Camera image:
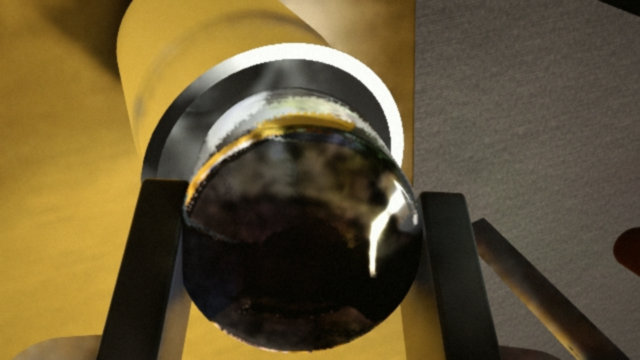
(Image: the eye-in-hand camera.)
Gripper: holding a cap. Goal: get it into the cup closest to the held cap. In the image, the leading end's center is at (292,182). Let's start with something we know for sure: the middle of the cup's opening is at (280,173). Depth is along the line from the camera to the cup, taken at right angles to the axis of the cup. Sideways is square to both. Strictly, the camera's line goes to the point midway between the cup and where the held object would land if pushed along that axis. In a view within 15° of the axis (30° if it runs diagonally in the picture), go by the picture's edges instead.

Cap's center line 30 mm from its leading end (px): (303,253)
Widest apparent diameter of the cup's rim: 244 px
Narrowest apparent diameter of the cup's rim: 200 px
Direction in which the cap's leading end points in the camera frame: [-0.09, -0.35, 0.93]
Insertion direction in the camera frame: [-0.35, -0.50, 0.79]
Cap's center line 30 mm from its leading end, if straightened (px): (354,280)
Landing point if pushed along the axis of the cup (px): (274,153)
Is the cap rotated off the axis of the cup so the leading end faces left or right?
Right
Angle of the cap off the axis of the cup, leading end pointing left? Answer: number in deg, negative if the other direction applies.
-8
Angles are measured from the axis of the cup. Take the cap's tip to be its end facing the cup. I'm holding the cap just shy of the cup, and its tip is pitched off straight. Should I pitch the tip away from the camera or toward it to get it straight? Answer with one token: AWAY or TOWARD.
TOWARD
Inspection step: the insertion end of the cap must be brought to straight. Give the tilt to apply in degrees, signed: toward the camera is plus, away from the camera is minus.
18°
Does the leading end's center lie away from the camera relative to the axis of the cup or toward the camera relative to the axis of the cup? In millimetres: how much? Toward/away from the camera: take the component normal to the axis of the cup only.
Toward, 5 mm
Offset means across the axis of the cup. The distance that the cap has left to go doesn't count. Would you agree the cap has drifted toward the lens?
Yes
